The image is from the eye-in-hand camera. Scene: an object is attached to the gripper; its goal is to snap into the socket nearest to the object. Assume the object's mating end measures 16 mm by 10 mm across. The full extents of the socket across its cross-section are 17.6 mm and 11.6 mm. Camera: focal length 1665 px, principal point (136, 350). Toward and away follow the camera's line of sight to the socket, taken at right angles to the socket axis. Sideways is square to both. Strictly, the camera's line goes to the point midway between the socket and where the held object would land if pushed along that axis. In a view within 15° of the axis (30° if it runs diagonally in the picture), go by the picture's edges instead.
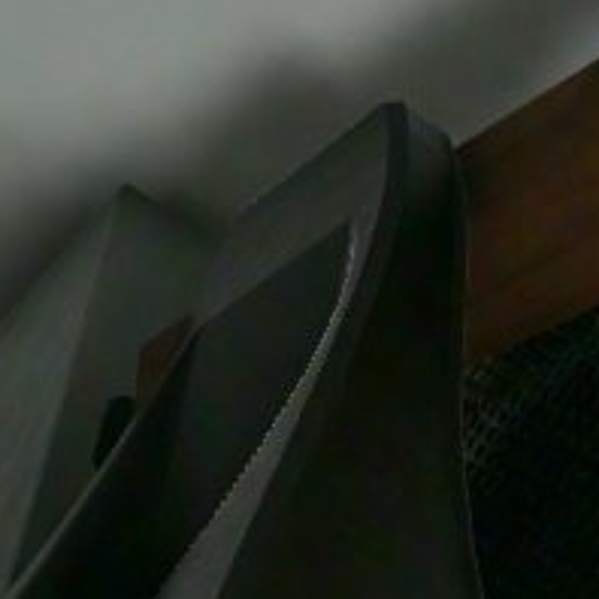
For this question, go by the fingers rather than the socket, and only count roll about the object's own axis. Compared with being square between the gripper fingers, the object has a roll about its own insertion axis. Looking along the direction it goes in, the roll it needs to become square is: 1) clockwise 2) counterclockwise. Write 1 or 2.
1
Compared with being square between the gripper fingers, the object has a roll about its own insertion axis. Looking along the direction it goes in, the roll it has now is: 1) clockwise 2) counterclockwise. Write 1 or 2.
2
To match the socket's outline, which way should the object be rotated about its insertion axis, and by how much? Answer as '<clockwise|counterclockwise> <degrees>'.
clockwise 12
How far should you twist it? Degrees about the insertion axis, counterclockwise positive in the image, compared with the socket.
-12
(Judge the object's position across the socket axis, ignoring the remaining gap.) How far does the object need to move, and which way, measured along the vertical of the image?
3 mm toward the bottom
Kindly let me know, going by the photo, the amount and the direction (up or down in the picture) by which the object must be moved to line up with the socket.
Down, 3 mm
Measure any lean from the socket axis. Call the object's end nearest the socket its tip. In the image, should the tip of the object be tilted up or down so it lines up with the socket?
down
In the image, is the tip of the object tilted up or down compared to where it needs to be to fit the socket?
up
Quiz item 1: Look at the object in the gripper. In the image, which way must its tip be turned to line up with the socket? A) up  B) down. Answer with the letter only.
B
